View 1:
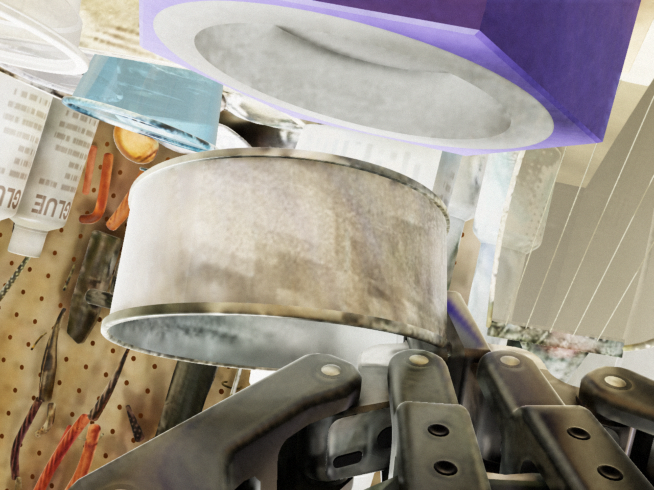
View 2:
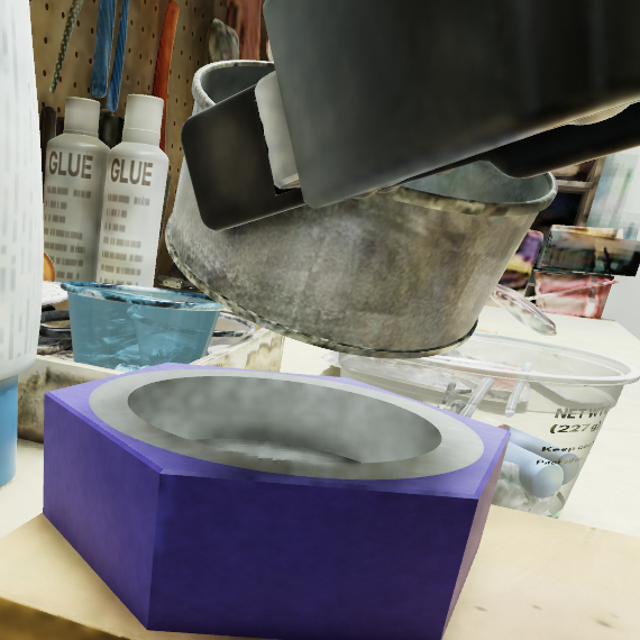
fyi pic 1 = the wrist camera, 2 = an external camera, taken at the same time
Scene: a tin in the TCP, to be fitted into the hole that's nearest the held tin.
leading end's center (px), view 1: (291, 219)
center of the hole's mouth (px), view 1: (350, 91)
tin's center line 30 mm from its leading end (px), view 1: (281, 329)
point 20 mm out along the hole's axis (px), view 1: (332, 162)
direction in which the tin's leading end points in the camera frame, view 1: [0.06, -0.94, 0.32]
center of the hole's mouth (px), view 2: (281, 411)
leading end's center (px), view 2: (321, 269)
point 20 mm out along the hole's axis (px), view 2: (292, 338)
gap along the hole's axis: 38 mm
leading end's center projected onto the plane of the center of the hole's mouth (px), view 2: (298, 409)
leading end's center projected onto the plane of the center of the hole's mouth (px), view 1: (327, 84)

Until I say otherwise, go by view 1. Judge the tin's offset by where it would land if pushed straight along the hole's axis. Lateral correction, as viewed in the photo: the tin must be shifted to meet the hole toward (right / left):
Right

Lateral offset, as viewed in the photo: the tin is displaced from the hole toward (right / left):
Left

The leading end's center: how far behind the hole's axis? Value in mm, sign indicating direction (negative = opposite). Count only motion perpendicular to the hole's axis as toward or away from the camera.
-1

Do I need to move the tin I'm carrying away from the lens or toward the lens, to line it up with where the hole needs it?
I need to move it away from the lens.

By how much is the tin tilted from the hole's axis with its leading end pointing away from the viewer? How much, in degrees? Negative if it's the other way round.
20

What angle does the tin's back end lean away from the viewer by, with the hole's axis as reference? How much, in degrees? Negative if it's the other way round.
-20

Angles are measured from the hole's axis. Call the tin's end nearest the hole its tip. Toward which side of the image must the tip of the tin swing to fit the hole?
Right

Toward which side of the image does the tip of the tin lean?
Left

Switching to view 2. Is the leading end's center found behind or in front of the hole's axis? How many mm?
behind, 5 mm

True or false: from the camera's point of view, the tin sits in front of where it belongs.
False
